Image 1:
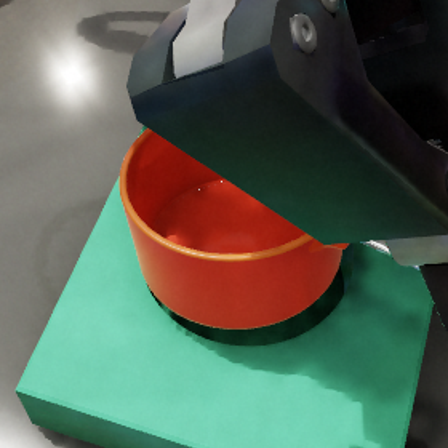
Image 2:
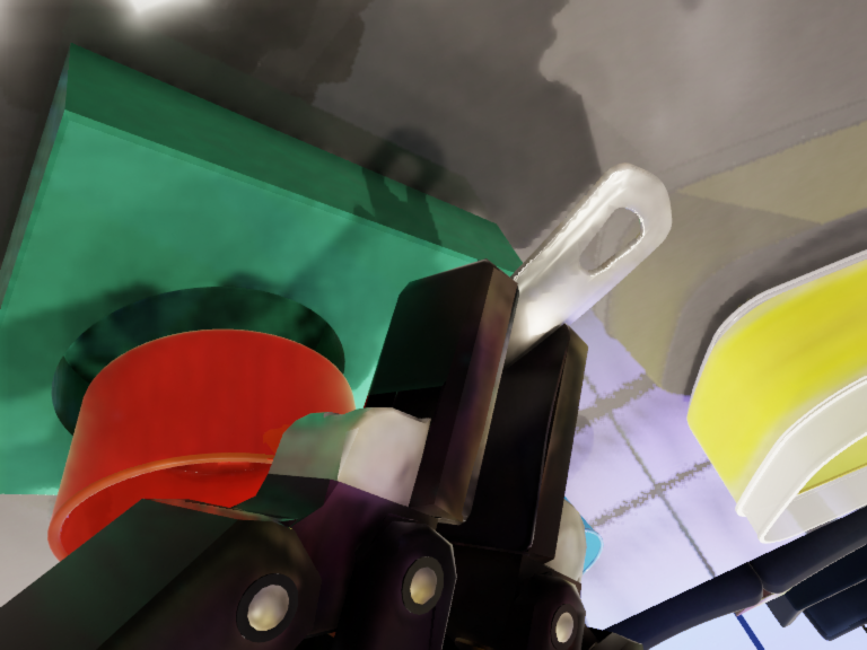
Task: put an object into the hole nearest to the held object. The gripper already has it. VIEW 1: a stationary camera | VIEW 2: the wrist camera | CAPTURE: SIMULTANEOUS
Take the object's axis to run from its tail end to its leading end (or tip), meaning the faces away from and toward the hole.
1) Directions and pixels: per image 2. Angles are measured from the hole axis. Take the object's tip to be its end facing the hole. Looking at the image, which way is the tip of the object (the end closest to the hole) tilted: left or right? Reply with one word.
right

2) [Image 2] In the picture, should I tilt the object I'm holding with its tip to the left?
Yes

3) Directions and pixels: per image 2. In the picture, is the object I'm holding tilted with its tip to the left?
No

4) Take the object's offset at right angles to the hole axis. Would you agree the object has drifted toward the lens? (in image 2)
No

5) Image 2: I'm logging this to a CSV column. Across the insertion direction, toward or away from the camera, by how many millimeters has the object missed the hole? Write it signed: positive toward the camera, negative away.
-3.0

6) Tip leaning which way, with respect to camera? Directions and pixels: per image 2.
Toward the camera.

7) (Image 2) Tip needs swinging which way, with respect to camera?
Away from the camera.

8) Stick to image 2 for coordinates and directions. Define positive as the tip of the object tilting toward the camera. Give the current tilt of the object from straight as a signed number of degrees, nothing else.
2

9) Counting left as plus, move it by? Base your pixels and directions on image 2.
2.8 mm
